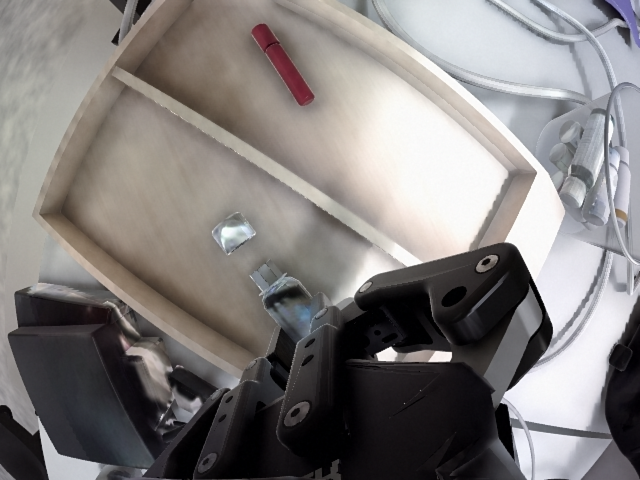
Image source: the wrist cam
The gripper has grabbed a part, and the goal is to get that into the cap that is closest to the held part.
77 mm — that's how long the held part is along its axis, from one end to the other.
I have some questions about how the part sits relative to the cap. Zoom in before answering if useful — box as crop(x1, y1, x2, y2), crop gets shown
crop(210, 200, 360, 350)
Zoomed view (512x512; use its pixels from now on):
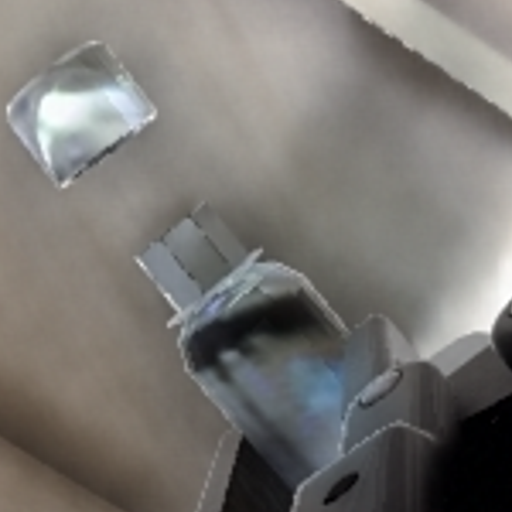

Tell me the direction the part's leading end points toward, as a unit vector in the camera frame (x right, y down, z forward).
[-0.62, -0.78, -0.06]

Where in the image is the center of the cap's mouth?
(108, 150)

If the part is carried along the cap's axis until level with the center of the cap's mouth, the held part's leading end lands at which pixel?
(108, 151)

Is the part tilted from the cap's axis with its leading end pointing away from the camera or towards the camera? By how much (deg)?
1.2° away

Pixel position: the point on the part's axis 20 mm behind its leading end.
(258, 338)

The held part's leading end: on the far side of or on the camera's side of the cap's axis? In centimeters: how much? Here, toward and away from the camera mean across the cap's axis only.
Hard to tell from this view: probably between 0.60 cm to the camera's side and 2.30 cm to the far side. I'd look again from closer, or from another side.

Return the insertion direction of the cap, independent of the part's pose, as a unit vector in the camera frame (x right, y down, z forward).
[-0.61, -0.79, -0.08]

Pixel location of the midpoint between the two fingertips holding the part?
(341, 425)

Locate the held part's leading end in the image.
(170, 230)

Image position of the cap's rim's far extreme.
(110, 153)
